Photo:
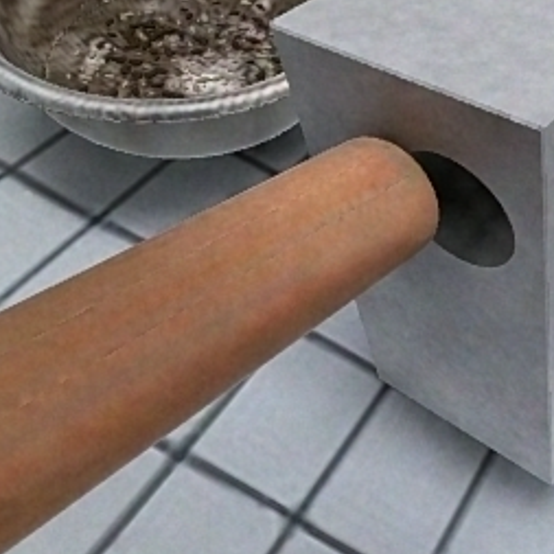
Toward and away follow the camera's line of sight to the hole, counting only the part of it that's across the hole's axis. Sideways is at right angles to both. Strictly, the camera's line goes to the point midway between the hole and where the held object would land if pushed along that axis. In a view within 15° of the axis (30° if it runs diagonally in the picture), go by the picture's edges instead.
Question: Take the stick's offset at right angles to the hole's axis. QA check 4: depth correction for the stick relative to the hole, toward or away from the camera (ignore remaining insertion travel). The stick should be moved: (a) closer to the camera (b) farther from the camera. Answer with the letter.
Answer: a
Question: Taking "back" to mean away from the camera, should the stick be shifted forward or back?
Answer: forward
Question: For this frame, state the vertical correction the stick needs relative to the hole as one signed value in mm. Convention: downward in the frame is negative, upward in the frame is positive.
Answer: -11.1 mm
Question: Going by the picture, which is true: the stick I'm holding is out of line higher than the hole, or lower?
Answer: higher
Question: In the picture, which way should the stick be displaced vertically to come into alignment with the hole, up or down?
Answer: Down
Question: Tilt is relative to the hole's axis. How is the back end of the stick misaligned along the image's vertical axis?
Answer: Tilted up
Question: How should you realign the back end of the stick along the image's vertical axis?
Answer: Tilt it down
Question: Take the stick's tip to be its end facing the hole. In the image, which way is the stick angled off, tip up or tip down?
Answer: Tip down
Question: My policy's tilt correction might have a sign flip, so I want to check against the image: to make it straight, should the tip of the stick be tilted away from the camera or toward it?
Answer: The tip should be tilted toward the camera.
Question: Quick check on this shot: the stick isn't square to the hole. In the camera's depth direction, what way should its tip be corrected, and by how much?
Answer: Toward the camera, 11.4°
